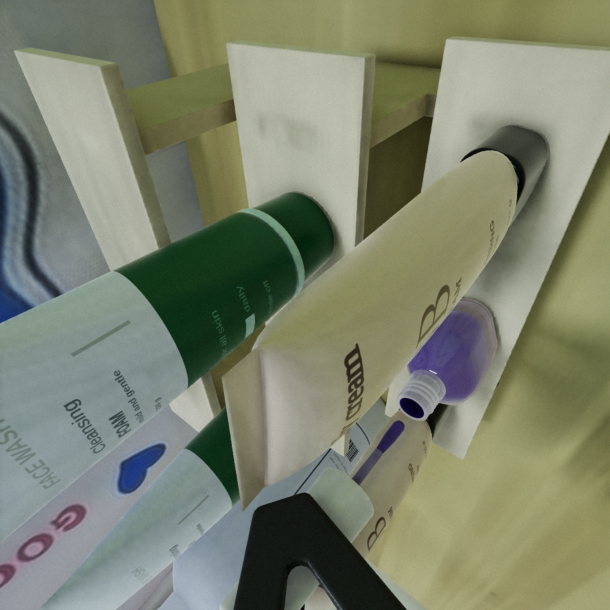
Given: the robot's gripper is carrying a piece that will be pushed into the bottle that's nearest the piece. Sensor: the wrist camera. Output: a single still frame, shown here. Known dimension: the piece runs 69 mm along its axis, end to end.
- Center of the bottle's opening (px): x=411, y=408
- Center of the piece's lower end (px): x=400, y=423
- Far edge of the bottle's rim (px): x=407, y=414
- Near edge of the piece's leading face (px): x=402, y=420
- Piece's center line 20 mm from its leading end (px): x=364, y=470
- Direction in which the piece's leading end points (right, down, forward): [0.66, -0.52, 0.55]
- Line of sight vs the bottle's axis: 55.7°
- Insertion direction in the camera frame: [0.62, -0.54, 0.57]
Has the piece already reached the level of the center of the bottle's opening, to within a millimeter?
No
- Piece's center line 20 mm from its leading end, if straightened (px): x=367, y=472
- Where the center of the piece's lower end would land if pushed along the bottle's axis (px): x=419, y=396
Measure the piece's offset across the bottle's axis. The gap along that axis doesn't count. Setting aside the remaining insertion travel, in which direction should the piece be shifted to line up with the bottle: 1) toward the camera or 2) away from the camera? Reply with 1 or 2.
2
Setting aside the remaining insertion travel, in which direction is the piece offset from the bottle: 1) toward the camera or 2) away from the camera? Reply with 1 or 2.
1
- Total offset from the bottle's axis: 8 mm
